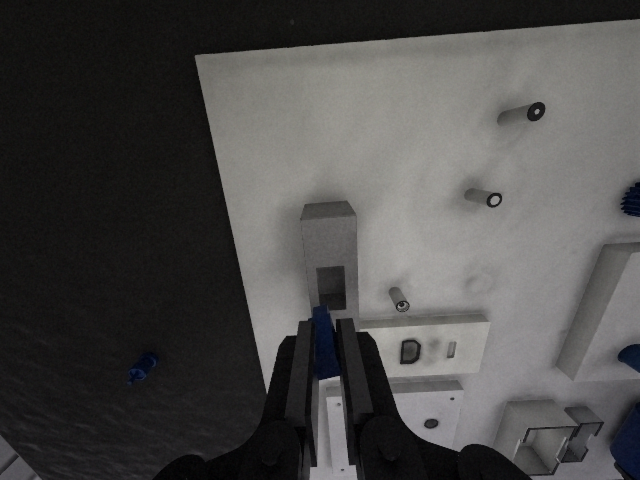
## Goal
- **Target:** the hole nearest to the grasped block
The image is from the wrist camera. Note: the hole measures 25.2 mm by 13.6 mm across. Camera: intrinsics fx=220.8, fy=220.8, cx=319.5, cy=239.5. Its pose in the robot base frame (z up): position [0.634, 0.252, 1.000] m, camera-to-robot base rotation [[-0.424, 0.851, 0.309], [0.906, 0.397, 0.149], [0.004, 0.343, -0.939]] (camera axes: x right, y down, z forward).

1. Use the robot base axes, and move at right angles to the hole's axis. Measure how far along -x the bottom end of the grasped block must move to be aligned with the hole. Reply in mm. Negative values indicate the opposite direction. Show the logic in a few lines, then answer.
Move right ≈ 4.0 mm, along [-0.49, 0.87, 0.00]
Move to the far side ≈ -9.5 mm, along [0.87, 0.49, 0.00]
x: 4.0 × -0.49 + -9.5 × 0.87 = -10.2 mm
=> 10.2

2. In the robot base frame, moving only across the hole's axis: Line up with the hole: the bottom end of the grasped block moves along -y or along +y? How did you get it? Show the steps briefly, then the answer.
Move right ≈ 4.0 mm, along [-0.49, 0.87, 0.00]
Move to the far side ≈ -9.5 mm, along [0.87, 0.49, 0.00]
y: 4.0 × 0.87 + -9.5 × 0.49 = -1.2 mm
=> -y

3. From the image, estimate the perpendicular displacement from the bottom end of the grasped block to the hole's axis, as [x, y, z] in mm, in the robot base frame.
[-10.2, -1.1, 0.0]

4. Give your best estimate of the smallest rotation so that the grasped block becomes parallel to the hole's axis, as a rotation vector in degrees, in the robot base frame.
[-4, 5, 0]

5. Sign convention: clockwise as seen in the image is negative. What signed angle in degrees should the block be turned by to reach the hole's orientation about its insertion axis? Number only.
-11

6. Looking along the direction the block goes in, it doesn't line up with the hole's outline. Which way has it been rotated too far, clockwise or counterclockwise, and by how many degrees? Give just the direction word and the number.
counterclockwise 11

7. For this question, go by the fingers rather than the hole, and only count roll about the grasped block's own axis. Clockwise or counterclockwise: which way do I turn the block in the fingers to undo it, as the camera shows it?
clockwise

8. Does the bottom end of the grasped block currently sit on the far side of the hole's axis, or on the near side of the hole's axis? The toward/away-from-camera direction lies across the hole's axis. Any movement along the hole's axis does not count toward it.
far side

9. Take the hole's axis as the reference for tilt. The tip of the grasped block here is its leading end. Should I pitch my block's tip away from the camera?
No.

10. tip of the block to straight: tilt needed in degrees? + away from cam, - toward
-6°
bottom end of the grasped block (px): (325, 322)
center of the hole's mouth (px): (331, 289)
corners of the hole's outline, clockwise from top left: (315, 267), (344, 265), (346, 309), (320, 311)
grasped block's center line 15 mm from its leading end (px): (326, 345)
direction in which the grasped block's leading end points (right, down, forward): [0.01, -0.24, 0.97]
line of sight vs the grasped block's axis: 34°
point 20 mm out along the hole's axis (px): (334, 316)
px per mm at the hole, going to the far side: 1.7
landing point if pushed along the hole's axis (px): (324, 305)
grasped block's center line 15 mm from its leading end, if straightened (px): (326, 349)
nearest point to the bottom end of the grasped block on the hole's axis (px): (333, 304)
